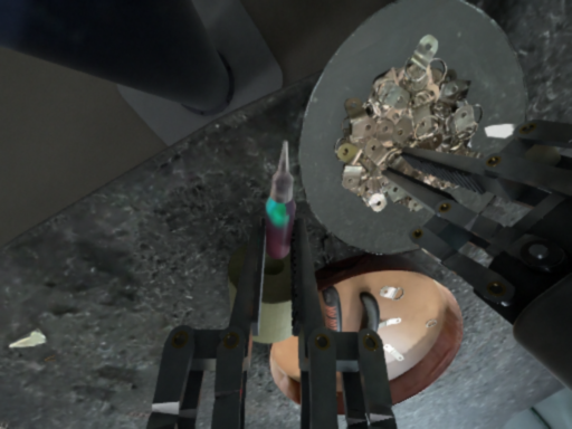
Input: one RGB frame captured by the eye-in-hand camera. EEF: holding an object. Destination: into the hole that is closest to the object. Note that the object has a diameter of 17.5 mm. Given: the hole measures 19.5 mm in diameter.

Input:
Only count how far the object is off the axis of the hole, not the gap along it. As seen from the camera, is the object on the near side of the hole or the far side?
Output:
near
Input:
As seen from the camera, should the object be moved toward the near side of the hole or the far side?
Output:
far
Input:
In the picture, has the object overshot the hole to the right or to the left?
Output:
It has overshot to the right.
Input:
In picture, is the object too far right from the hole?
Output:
Yes
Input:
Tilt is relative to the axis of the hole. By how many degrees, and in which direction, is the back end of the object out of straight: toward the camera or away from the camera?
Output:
13°, toward the camera
